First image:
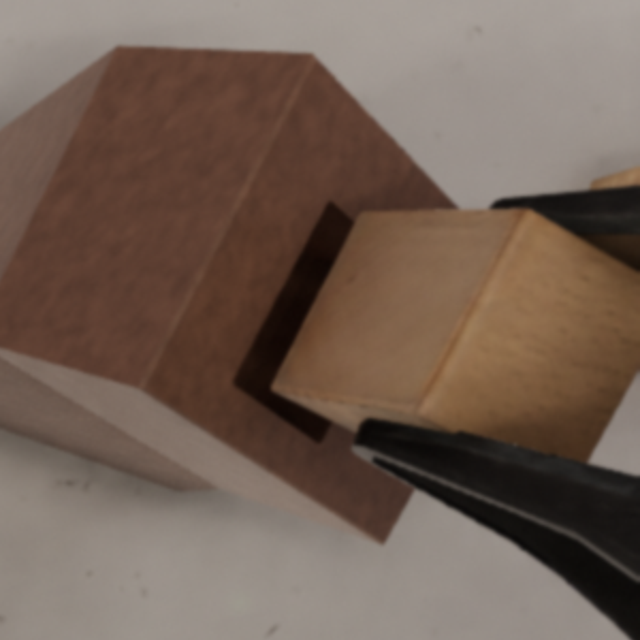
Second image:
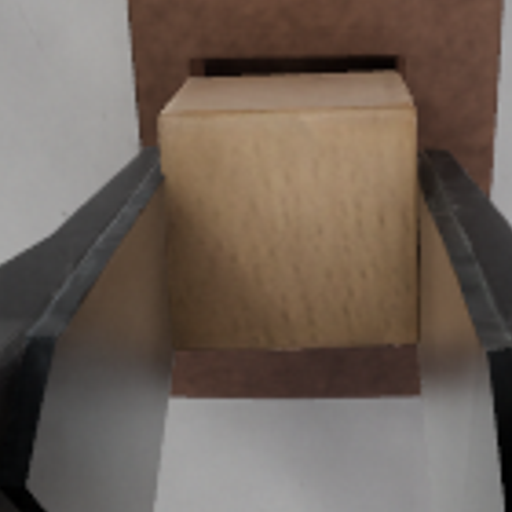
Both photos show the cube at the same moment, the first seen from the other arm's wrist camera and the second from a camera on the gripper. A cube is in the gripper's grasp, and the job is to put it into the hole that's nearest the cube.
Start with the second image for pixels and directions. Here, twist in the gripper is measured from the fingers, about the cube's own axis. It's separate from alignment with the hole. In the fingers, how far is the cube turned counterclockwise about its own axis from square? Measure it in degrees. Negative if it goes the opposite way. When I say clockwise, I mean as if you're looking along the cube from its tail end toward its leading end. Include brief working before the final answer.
Across its leading end, its midline runs from (192, 179) to (402, 172)
Square in the fingers, that would run from (192, 176) to (402, 175)
So it's rolled about 1° counterclockwise
=> 1
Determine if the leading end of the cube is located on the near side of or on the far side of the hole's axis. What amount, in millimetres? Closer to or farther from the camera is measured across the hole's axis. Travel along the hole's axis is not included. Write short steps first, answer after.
The second image: leading end at (297, 176), hole at (298, 149)
The first image: leading end at (383, 337), hole at (324, 328)
Let g be the gap along the axis, d the offset away from the second image's camera, and s the offset to the right in the second image
s ≈ -0.1 mm
In the second image it looks 4.0 mm out along the axis: 0.52 g + 0.85 d = 4.0
In the first image it looks 8.4 mm out along the axis: 0.86 g + 0.49 d + 0.15 s = 8.4
Solving: g = 10.9 mm, d = -2.0 mm
=> near side, 2.0 mm
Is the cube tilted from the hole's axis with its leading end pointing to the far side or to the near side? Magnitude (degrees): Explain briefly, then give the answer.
If it were straight, the cube would be seen about 33° from end-on
It's seen about 13° from end-on
Its tail end leans 33 - 13 = 20° to the near side, so its leading end points to the far side
=> far side, 20°
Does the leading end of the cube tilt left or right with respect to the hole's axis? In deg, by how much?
right, 1°
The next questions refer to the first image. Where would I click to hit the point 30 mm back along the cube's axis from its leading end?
(550, 354)
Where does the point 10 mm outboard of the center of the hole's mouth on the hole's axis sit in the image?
(382, 340)
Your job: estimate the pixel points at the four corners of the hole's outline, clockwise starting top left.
(329, 199), (412, 276), (319, 444), (231, 383)
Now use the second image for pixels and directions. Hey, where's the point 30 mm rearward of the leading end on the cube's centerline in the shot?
(291, 233)
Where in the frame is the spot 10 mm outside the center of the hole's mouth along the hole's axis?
(297, 184)
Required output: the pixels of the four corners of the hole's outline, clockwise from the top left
(188, 57), (405, 55), (401, 231), (200, 233)
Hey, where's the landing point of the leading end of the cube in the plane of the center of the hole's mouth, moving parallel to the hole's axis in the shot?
(298, 137)
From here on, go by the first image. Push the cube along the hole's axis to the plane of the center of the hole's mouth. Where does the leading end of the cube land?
(319, 323)
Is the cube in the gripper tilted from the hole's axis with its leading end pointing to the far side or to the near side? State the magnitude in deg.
far side, 19°
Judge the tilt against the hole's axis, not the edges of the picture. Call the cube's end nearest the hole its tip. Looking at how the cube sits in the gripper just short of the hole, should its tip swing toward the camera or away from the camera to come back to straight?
Its tip should swing 19° toward the camera.
